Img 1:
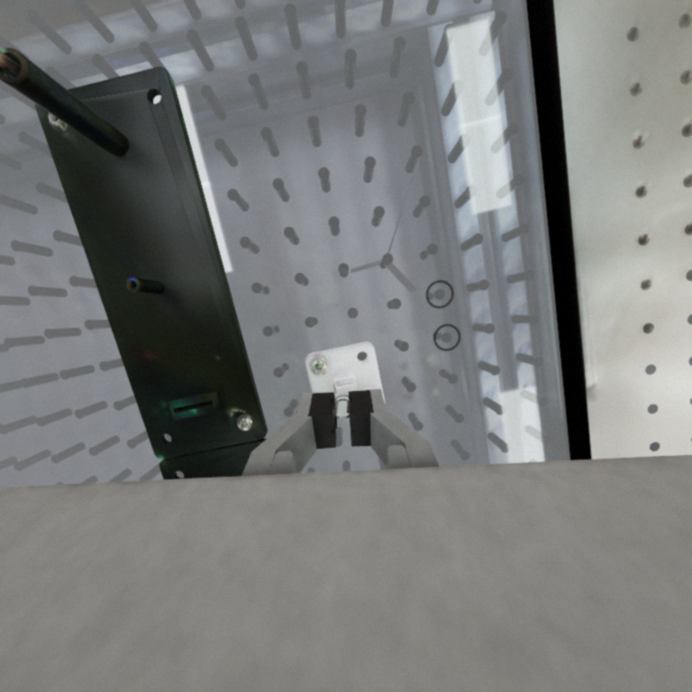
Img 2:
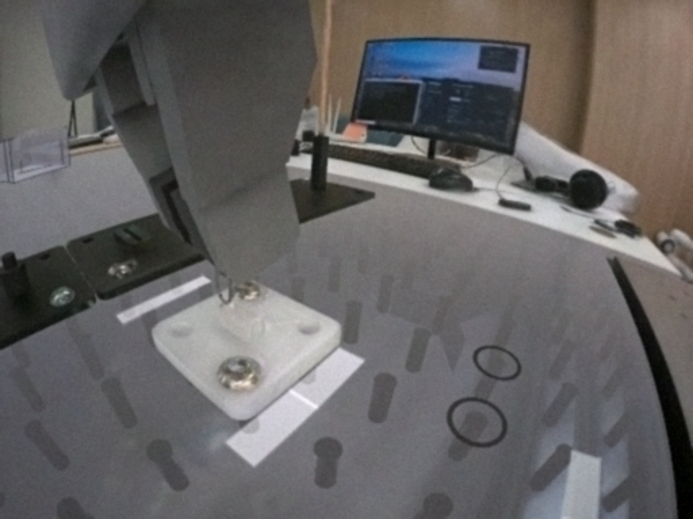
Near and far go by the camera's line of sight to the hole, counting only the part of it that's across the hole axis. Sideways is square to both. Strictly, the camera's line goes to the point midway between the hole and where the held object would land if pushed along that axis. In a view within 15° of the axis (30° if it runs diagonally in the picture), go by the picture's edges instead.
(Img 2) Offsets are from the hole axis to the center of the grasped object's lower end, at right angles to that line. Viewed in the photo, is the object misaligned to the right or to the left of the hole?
Left

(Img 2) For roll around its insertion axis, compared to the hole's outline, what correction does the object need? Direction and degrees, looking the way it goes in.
Counterclockwise 9°

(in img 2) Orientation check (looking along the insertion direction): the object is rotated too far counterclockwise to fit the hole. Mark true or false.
False

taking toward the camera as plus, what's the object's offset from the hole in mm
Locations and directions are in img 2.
+1 mm
